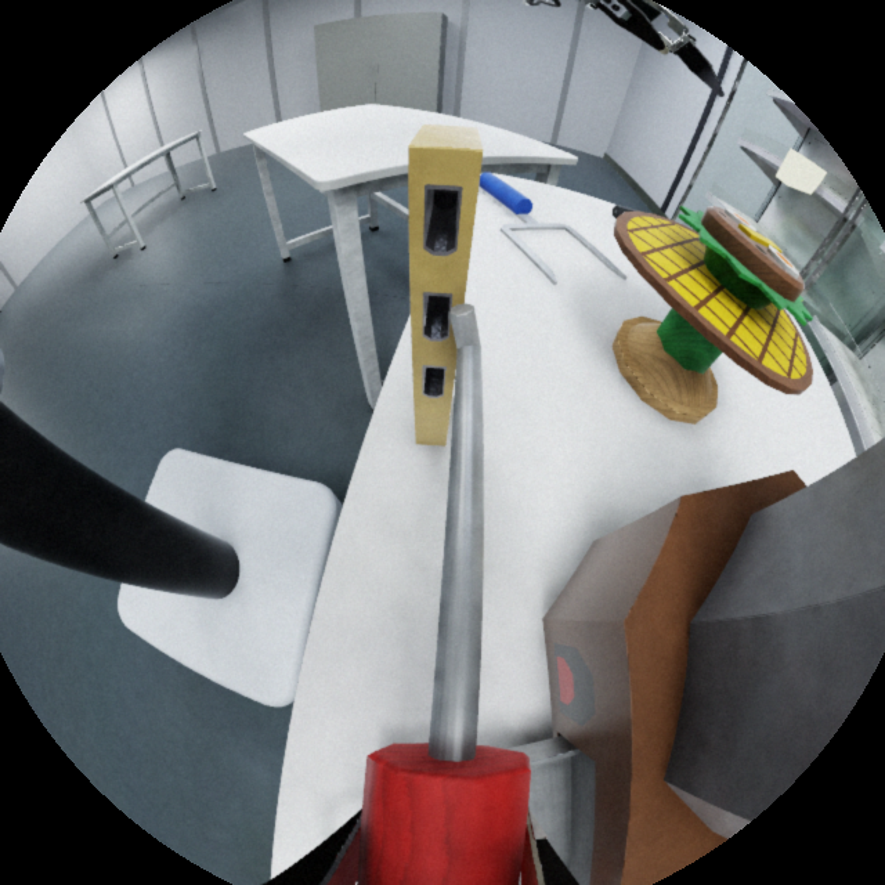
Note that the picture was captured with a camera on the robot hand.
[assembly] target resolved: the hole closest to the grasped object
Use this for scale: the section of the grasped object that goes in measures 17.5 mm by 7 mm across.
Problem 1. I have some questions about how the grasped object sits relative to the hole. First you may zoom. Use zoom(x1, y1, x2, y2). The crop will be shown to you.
zoom(310, 210, 620, 520)
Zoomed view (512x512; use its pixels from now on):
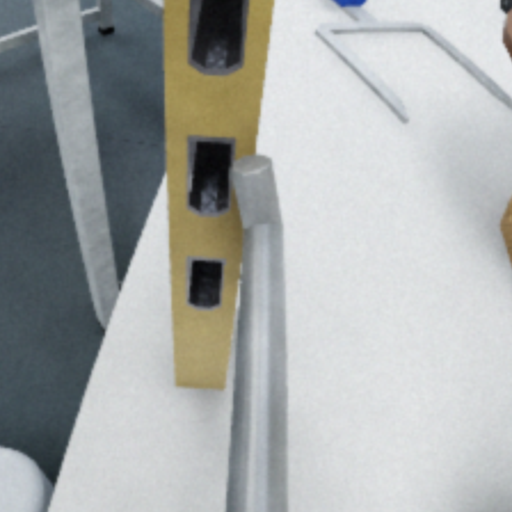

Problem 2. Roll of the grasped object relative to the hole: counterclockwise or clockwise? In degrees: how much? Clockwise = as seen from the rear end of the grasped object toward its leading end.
counterclockwise, 15°

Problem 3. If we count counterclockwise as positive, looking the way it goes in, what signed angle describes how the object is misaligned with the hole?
15°
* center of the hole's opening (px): (209, 179)
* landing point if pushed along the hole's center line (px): (259, 178)
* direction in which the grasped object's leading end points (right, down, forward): [0.07, -0.77, 0.64]

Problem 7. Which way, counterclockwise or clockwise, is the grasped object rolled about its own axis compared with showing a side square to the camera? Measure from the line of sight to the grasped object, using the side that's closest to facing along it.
counterclockwise
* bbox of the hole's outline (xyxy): [189, 140, 232, 212]

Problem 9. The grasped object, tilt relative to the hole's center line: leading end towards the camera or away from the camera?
away

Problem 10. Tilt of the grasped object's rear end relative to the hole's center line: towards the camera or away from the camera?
towards
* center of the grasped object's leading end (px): (259, 195)
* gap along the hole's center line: 4.7 mm
